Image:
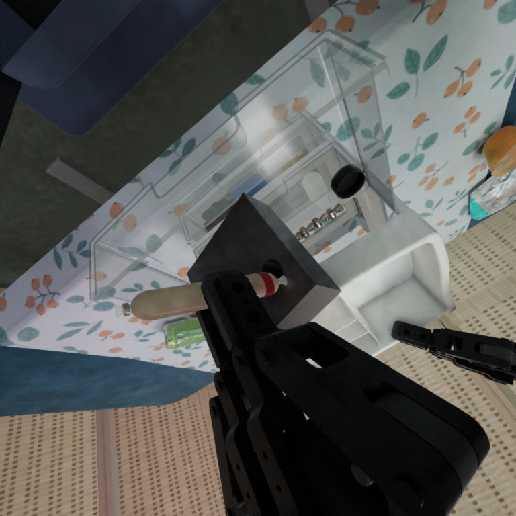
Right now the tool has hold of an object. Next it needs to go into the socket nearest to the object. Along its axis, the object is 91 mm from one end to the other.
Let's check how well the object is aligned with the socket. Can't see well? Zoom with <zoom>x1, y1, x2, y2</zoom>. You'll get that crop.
<zoom>230, 220, 340, 330</zoom>
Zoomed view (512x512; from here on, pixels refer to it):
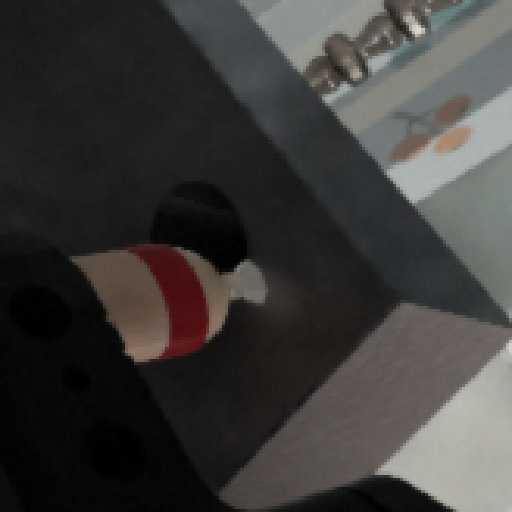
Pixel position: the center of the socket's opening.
(196, 245)
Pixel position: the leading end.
(252, 281)
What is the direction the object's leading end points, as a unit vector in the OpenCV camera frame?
[0.82, -0.09, 0.56]
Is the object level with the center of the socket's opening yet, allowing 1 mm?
Yes
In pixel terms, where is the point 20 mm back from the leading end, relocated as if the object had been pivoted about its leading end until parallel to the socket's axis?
(149, 257)
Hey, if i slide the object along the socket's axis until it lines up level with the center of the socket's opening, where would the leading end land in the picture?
(257, 282)
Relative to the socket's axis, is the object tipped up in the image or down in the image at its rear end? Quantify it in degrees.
Down, 18.3 degrees
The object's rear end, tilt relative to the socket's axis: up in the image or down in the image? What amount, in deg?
Down, 18.3 degrees
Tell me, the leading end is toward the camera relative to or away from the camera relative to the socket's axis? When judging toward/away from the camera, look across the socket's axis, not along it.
Toward
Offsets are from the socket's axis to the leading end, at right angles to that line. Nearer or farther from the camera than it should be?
nearer
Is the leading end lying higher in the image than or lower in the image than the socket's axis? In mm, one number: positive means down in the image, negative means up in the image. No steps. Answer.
+3
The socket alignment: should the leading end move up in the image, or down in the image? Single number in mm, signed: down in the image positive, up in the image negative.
-3
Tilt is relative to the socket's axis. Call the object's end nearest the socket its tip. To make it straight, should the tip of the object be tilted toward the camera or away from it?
The tip should be tilted 9.3° away from the camera.
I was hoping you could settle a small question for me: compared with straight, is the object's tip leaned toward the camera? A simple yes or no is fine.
Yes
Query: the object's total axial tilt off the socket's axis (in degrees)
20.4 degrees
